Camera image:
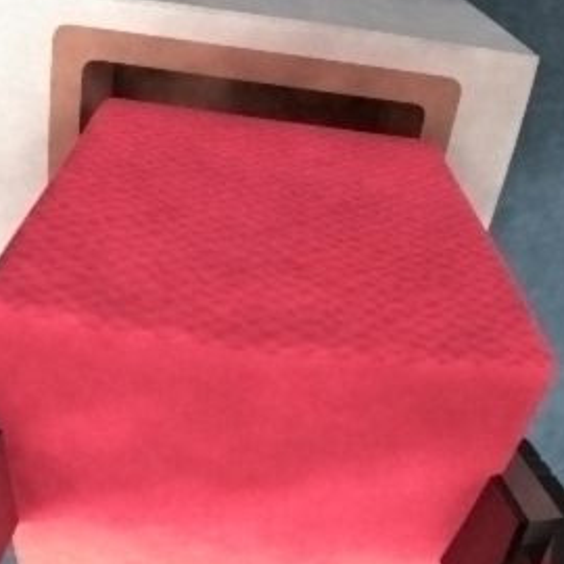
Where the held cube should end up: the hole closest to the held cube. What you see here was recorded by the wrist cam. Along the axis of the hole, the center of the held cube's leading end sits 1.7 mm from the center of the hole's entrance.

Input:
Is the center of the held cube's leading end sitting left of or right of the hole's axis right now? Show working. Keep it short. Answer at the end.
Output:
Leading end at (251, 260), hole at (234, 233)
Gap along the axis ≈ 1.7 mm
Pushed straight in, it lands at (251, 255)
Its miss has a component of 16.8 px right
Scale that way ≈ 4.48 px/mm
Offset = 16.8 / 4.48 = 3.8 mm
So: Right
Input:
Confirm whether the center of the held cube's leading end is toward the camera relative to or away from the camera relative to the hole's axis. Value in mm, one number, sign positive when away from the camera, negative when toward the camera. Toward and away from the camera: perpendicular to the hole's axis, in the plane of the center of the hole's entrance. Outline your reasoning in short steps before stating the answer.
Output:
Leading end at (251, 260), hole at (234, 233)
Gap along the axis ≈ 1.7 mm
Pushed straight in, it lands at (251, 255)
Its miss has a component of 21.7 px away from the camera
Scale that way ≈ 3.68 px/mm
Offset = 21.7 / 3.68 = 5.9 mm
So: 5.9
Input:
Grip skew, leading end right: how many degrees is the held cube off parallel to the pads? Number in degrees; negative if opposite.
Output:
0
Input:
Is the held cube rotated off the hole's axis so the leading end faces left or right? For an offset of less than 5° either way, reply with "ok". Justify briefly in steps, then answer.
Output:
Leading end at (251, 260)
50 mm back along its center line: (244, 426)
If it were straight, that would be at (250, 430)
The difference has a component of 5.4 px left
At about 6.19 px/mm, that's 5.4 / 6.19 = 0.9 mm
Its rear end leans asin(0.9 / 50) = 1° that way, so its leading end points right
So: ok
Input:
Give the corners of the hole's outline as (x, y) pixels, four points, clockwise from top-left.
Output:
(81, 57), (429, 104), (356, 362), (74, 329)
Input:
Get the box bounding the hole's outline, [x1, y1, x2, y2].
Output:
[74, 57, 429, 362]
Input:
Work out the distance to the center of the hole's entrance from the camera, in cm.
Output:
14.8 cm
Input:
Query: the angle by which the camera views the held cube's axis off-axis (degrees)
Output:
34°
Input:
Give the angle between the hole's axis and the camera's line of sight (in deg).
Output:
33°
